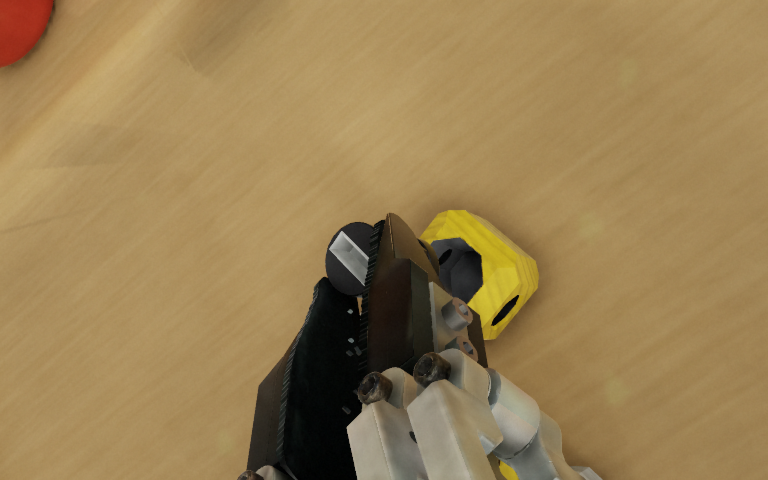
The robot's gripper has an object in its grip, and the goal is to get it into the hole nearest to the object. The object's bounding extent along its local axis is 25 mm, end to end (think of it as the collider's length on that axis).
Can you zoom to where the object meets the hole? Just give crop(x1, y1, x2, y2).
crop(290, 210, 520, 440)
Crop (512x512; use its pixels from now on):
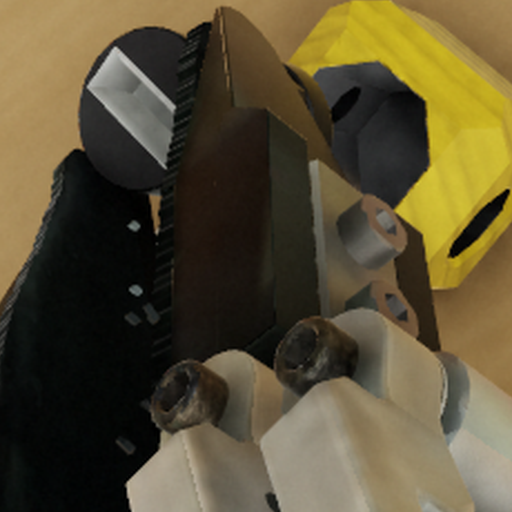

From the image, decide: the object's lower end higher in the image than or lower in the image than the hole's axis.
lower

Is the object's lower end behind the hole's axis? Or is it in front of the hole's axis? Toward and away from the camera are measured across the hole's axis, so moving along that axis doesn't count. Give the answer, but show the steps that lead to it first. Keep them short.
Leading end at (276, 137), hole at (352, 139)
Gap along the axis ≈ 7.5 mm
Pushed straight in, it lands at (301, 142)
Its miss has a component of 49.7 px away from the viewer
Scale that way ≈ 8.05 px/mm
Offset = 49.7 / 8.05 = 6.2 mm
Answer: behind

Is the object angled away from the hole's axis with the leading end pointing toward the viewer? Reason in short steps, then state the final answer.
If it were straight, the object would be seen about 23° from end-on
It's seen about 33° from end-on
Its back end leans 33 - 23 = 10° away from the viewer, so its leading end points toward the viewer
Answer: yes
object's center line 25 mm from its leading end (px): (143, 108)
